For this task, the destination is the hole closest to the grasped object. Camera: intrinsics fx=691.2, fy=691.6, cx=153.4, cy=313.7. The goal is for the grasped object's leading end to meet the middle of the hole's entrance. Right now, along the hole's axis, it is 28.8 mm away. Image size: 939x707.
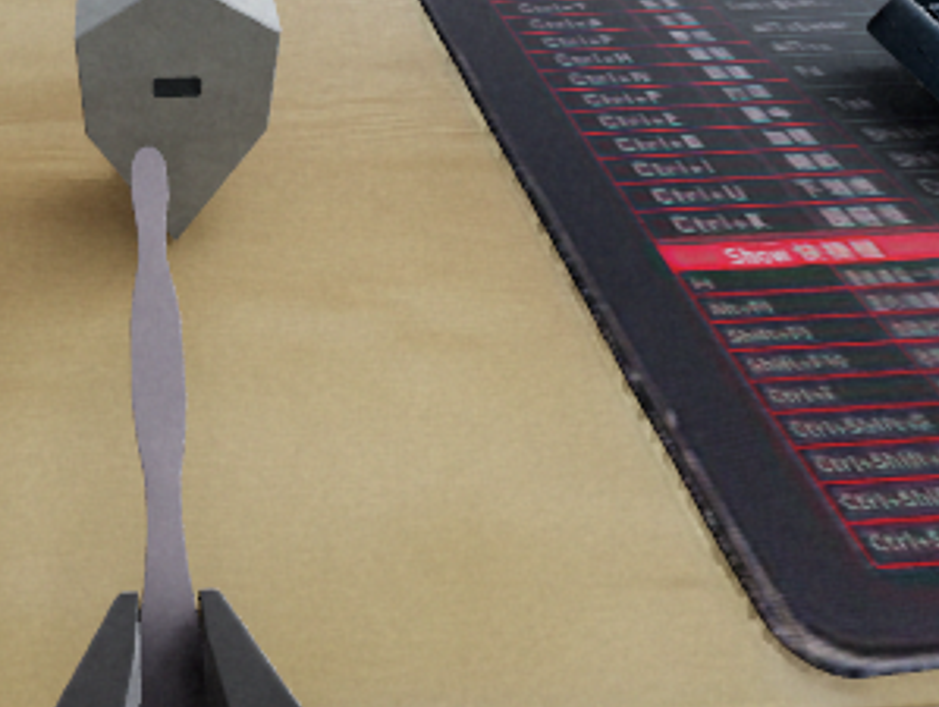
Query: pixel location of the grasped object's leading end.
(147, 147)
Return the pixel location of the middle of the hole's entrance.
(177, 87)
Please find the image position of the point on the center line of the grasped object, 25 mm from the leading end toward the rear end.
(151, 226)
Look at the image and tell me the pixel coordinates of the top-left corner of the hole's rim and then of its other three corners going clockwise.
(152, 78), (202, 76), (201, 96), (152, 97)
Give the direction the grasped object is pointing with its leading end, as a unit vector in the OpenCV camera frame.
[-0.04, -0.80, 0.60]
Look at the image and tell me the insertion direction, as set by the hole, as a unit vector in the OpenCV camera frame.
[-0.02, -0.79, 0.61]
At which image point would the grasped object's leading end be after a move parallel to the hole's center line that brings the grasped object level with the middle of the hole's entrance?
(145, 74)
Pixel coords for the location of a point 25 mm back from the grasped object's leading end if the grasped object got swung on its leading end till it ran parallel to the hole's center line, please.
(149, 225)
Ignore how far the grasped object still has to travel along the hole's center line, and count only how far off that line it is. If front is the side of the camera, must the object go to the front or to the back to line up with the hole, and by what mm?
To the back, 4.4 mm.
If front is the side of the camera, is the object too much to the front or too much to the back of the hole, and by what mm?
Too much to the front, 4.4 mm.
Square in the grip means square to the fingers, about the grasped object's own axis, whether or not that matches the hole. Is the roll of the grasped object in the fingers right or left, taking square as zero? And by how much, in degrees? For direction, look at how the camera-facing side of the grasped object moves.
Hard to tell from this view: somewhere between 7° left and 21° right. A closer look or another angle would help.
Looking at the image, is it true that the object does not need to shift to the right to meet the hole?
No
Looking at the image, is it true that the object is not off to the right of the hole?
Yes
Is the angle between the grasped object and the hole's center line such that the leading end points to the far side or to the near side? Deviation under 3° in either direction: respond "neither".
neither
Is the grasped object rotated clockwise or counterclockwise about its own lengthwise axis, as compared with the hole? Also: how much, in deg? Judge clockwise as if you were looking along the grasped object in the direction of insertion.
Can't tell exactly from this view: somewhere between 23° clockwise and 5° counterclockwise. I'd look again from closer, or from another side.
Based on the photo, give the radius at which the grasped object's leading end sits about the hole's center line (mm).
9.1
